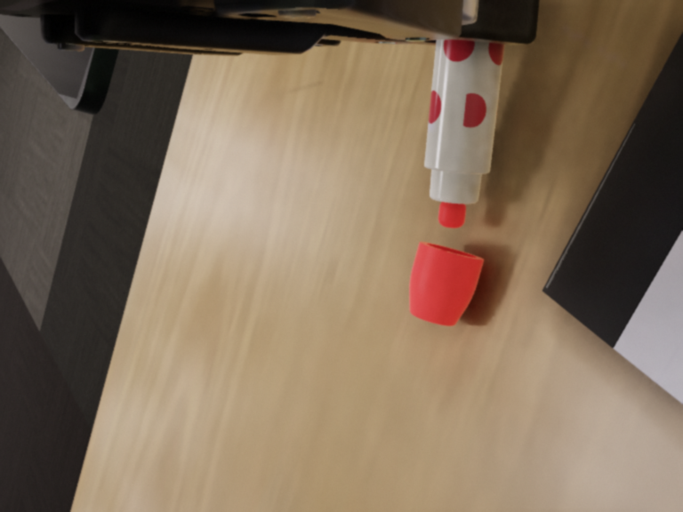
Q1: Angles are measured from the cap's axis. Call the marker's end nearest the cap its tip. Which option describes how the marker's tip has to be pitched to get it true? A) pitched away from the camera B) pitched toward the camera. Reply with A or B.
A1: B
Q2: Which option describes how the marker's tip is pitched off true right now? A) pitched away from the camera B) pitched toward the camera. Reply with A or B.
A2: A
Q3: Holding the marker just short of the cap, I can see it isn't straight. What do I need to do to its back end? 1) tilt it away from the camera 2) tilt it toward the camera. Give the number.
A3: 1
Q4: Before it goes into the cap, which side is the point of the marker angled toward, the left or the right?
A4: It's angled toward the right.
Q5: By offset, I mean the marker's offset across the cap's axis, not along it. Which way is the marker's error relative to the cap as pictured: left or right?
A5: Left
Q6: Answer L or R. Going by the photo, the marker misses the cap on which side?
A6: L
